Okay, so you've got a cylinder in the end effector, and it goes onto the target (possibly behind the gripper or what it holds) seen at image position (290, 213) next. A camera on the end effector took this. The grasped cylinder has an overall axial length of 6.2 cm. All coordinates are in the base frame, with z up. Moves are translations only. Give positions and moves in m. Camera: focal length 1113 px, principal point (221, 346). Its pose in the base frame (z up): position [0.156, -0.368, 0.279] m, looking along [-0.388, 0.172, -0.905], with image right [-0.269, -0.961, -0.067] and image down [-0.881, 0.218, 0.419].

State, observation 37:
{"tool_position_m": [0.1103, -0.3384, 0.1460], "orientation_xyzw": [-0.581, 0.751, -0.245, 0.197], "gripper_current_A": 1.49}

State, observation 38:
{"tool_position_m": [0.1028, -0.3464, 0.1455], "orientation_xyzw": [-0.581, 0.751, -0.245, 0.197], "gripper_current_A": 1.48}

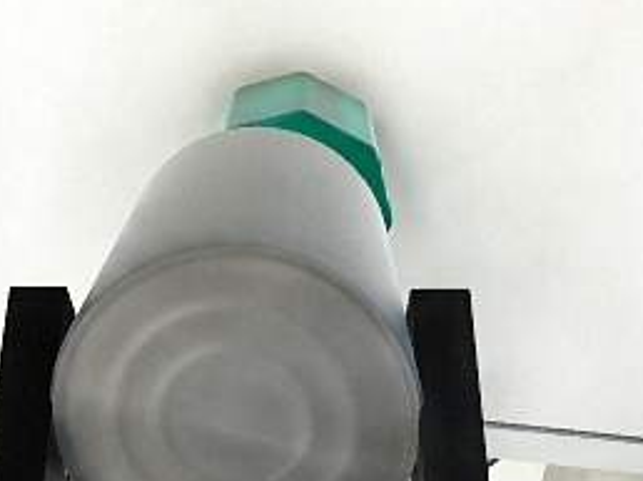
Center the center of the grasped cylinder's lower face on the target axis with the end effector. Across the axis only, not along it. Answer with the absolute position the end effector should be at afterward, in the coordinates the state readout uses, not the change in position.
[0.0960, -0.3500, 0.1455]

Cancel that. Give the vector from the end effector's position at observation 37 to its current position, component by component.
[-0.0075, -0.0080, -0.0005]
